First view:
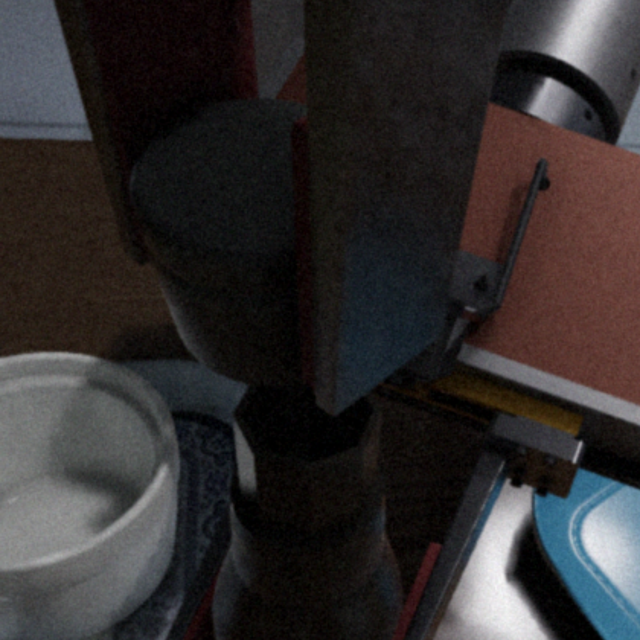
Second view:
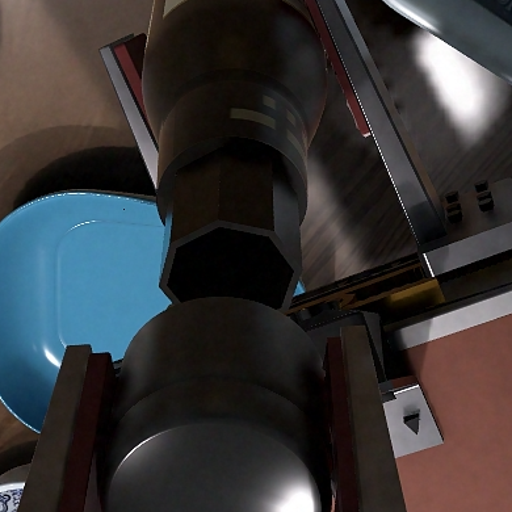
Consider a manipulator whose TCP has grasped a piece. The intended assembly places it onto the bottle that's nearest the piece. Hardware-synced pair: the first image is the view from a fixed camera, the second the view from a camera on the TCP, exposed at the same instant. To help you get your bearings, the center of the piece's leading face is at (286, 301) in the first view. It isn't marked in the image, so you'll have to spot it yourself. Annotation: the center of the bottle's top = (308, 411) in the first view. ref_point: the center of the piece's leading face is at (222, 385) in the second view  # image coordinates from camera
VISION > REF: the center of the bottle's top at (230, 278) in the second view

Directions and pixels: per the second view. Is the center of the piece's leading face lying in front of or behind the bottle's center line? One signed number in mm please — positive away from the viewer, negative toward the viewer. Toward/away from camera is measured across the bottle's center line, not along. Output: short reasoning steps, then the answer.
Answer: The second view: leading end at (222, 385), bottle at (230, 278)
The first view: leading end at (286, 301), bottle at (308, 411)
Let g be the gap along the axis, d the offset away from the second view's camera, and s the offset to the right in the second view
s ≈ -0.8 mm
In the second view it looks 16.2 mm out along the axis: 0.62 g + 0.78 d = 16.2
In the first view it looks -3.1 mm across the axis (right is positive): 0.82 d - 0.57 s = -3.1
Solving: g = 31.6 mm, d = -4.3 mm
Answer: -4.3
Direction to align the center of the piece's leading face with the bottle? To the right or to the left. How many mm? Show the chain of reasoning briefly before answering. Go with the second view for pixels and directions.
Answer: Leading end at (222, 385), bottle at (230, 278)
Gap along the axis ≈ 31.3 mm
Pushed straight on, it lands at (226, 259)
Its miss has a component of 4.5 px to the left
Scale that way ≈ 5.66 px/mm
Offset = 4.5 / 5.66 = 0.8 mm
Answer: right, 0.8 mm
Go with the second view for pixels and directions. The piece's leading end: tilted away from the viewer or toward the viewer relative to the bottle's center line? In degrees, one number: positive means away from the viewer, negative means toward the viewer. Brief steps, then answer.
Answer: If it were straight, the piece would be seen about 44° from end-on
It's seen about 36° from end-on
Its tail end leans 44 - 36 = 8° toward the viewer, so its leading end points away from the viewer
Answer: 8
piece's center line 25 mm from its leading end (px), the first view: (257, 178)
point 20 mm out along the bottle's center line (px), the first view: (307, 336)
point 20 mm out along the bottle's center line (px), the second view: (228, 355)
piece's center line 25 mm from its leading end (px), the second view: (215, 498)
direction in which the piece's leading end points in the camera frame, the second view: [0.04, -0.46, 0.89]
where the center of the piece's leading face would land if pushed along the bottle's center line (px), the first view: (290, 426)
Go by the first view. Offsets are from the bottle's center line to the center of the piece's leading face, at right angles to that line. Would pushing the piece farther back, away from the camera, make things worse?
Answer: No
